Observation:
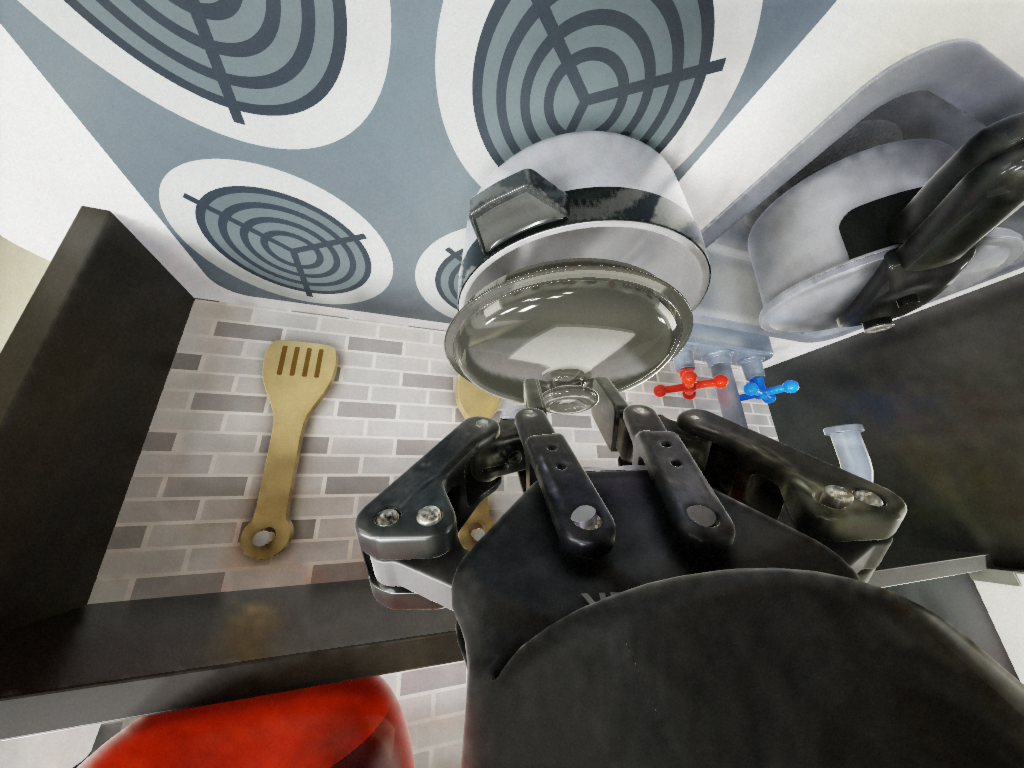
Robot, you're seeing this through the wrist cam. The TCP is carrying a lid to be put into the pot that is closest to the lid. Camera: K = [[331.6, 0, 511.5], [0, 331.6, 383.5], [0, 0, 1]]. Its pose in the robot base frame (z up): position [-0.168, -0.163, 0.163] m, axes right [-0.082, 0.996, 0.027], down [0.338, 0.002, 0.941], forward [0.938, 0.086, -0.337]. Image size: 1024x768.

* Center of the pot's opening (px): (576, 314)
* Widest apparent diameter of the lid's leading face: 221 px
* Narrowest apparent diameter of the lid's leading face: 122 px
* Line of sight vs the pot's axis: 59 degrees
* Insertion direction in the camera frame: [-0.03, -0.94, 0.34]
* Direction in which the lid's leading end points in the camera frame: [-0.02, -0.91, 0.42]
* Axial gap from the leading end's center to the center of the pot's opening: 10.0 mm
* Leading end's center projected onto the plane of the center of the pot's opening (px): (560, 321)

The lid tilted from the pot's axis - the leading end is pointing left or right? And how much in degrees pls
1 degree left

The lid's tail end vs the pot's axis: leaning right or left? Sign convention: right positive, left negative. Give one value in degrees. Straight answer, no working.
1

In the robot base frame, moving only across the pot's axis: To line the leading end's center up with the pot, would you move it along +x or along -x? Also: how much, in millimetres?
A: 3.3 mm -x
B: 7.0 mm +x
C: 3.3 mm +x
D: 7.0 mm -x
D

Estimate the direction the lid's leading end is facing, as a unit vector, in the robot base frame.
[0.09, 0.01, -1.00]

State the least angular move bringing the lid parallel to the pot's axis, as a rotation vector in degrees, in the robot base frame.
[-1, 5, 0]

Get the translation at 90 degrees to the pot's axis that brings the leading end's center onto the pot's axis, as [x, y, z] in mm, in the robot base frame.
[-7.0, 7.3, 0.0]

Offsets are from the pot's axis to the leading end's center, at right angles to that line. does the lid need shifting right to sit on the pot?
yes

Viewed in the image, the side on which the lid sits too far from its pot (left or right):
Left

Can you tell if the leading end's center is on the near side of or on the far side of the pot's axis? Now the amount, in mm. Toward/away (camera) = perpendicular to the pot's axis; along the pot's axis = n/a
4.6 mm to the far side
